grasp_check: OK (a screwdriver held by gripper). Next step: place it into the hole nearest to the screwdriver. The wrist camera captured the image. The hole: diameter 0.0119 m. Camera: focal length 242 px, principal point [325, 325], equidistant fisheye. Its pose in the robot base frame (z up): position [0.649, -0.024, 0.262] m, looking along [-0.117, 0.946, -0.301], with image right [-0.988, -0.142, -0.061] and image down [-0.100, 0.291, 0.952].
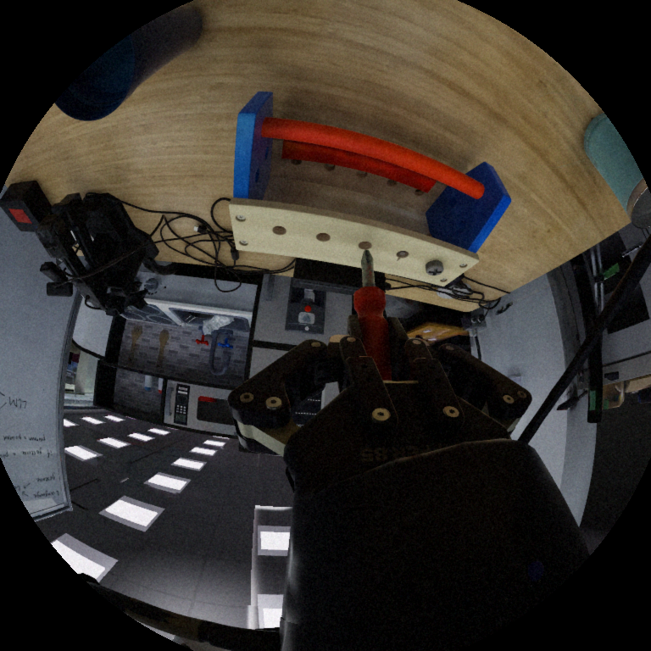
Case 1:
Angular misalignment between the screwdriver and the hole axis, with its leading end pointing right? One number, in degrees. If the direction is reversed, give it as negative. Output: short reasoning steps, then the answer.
Leading end at [366, 251]
50 mm back along its center line: [369, 293]
If it were straight, that would be at [367, 300]
The difference has a component of 2.2 px right
At about 1.24 px/mm, that's 2.2 / 1.24 = 1.8 mm
Its tail end leans asin(1.8 / 50) = 2° that way, so its leading end points left
Final answer: -2

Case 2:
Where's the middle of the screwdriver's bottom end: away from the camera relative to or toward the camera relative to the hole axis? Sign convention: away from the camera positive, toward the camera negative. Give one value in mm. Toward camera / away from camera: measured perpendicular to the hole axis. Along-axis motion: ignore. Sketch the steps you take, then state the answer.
Leading end at [366, 251], hole at [365, 245]
Gap along the axis ≈ 9.0 mm
Pushed straight in, it lands at [366, 243]
Its miss has a component of 2.4 px toward the camera
Scale that way ≈ 0.63 px/mm
Offset = 2.4 / 0.63 = 3.8 mm
Final answer: -3.8

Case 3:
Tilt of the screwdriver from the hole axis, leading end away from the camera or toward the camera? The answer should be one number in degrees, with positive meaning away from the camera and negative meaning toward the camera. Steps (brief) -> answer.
If it were straight, the screwdriver would be seen about 55° from end-on
It's seen about 42° from end-on
Its tail end leans 55 - 42 = 13° toward the camera, so its leading end points away from the camera
Final answer: 13

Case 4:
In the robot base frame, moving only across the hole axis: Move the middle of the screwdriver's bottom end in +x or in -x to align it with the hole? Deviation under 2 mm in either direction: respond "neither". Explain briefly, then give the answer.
Move right ≈ -1.1 mm, along [-0.96, -0.30, 0.00]
Move away from the camera ≈ 3.8 mm, along [-0.30, 0.96, 0.00]
x: -1.1 × -0.96 + 3.8 × -0.3 = -0.1 mm
Final answer: neither

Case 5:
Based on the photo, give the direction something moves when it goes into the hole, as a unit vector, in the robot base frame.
[0.00, 0.00, -1.00]

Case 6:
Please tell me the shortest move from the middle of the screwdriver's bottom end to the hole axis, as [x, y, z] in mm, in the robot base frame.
[-0.1, 3.9, 0.0]
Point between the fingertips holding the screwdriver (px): [370, 327]
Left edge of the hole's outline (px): [358, 245]
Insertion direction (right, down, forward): [0.06, -0.95, 0.30]
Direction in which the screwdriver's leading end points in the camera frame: [0.06, -0.86, 0.50]
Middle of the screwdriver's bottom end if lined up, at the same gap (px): [365, 253]
